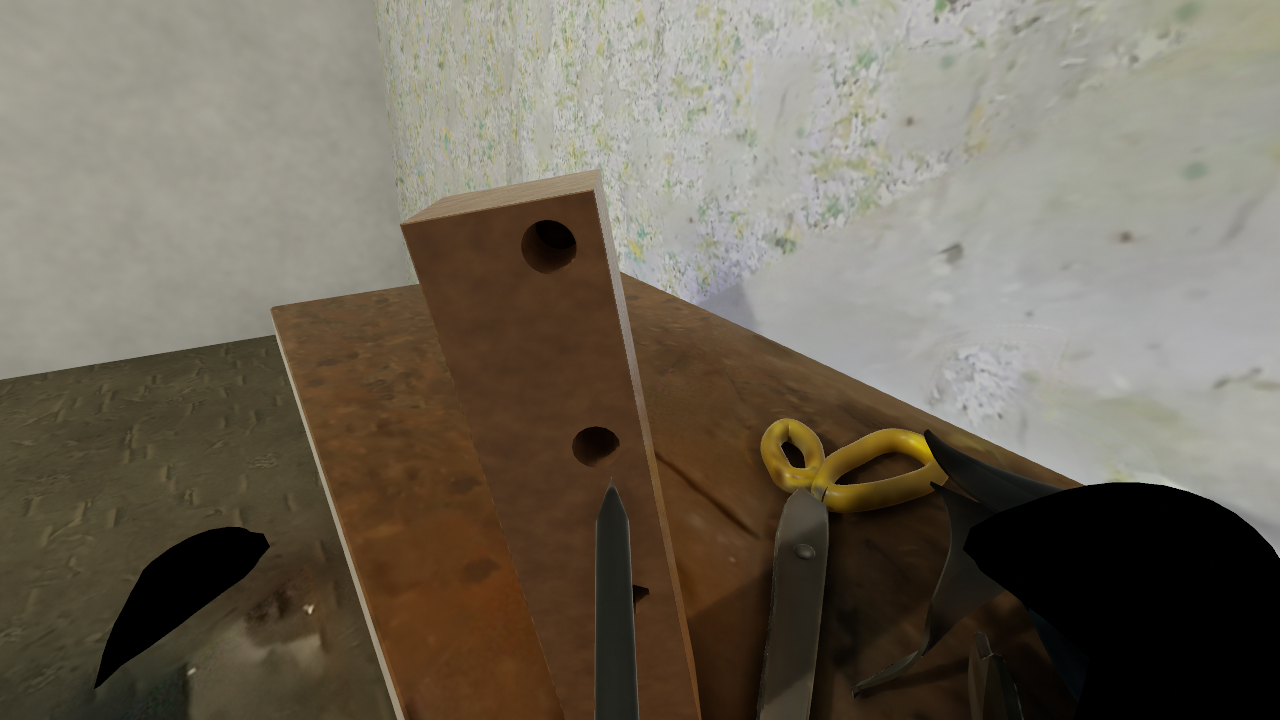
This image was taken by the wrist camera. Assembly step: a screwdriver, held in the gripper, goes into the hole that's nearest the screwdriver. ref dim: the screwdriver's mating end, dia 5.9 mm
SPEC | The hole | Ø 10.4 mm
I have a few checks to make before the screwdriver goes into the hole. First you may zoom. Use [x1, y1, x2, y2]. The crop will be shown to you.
[450, 390, 690, 630]
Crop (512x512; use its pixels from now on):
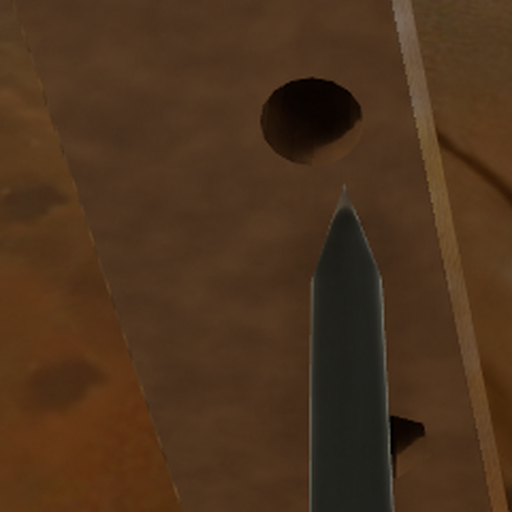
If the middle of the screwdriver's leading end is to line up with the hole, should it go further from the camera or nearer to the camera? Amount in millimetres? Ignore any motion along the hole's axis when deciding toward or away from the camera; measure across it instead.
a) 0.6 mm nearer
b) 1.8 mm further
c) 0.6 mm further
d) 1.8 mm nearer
b
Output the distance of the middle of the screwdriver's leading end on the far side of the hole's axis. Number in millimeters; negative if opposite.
-1.8
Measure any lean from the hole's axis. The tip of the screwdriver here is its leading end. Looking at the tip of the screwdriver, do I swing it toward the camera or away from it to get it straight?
Away
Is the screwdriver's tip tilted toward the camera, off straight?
Yes.
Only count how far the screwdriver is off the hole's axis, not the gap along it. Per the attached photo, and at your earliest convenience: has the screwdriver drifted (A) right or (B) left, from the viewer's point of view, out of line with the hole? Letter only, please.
A
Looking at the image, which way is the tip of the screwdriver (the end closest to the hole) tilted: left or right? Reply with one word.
left
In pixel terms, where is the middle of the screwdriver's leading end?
(344, 183)
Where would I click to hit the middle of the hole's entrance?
(312, 122)
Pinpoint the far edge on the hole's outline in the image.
(309, 166)
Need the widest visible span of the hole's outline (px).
103 px
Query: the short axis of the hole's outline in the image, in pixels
86 px
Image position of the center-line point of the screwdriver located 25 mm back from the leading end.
(350, 412)
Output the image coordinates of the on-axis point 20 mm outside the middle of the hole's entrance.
(302, 245)
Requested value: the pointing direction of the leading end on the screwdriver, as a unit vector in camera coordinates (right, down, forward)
[-0.06, -0.54, 0.84]
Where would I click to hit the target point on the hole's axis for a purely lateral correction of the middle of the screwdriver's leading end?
(306, 197)
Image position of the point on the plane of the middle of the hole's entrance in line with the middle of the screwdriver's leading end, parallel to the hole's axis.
(346, 109)
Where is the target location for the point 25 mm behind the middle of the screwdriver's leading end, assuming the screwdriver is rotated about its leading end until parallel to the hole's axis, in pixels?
(337, 377)
